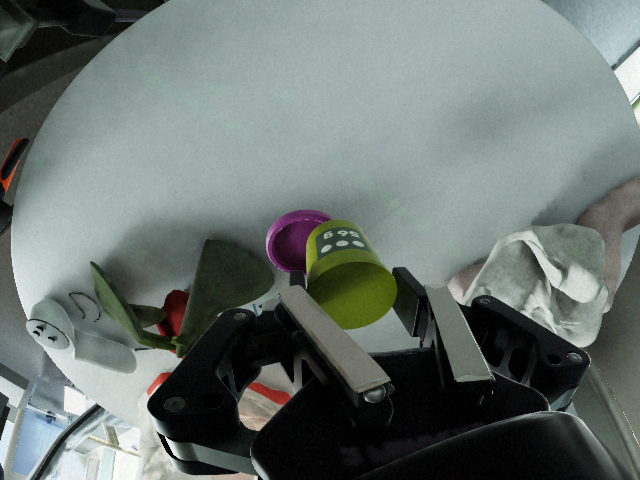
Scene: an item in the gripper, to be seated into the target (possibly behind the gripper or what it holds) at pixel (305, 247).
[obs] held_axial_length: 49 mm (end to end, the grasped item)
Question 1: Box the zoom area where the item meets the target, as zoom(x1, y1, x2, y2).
zoom(220, 180, 410, 370)
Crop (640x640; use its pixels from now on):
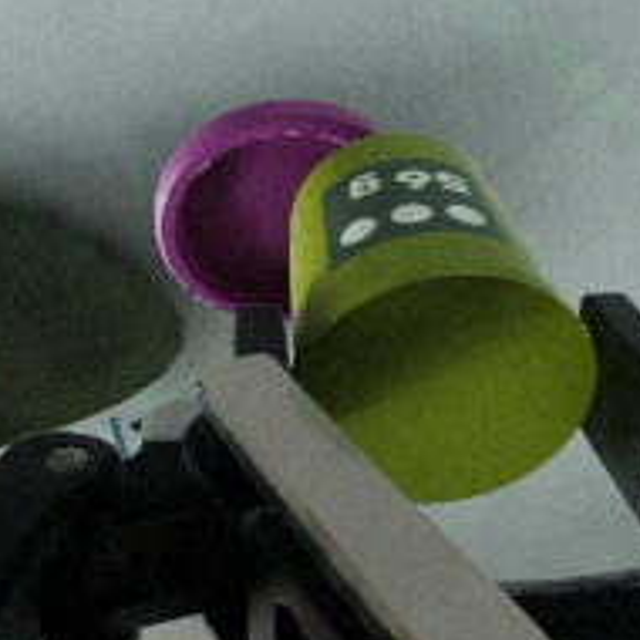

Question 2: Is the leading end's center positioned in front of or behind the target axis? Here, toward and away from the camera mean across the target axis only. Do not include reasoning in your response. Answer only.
In front

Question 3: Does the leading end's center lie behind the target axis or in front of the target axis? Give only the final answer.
In front

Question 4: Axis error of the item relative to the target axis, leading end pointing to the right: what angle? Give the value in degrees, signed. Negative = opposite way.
+1

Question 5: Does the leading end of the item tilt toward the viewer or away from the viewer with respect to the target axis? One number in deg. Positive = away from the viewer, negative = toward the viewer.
+5

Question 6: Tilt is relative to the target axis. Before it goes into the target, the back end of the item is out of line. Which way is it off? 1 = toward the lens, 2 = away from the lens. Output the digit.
1
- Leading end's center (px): (391,216)
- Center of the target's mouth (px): (289,228)
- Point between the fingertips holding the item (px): (430,347)
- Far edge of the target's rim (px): (306,309)
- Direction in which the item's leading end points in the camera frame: [-0.09, -0.54, 0.83]
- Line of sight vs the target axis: 40 degrees
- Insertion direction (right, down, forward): [-0.11, -0.62, 0.78]
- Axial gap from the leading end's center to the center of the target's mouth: 4 mm
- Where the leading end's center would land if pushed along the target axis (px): (388,204)
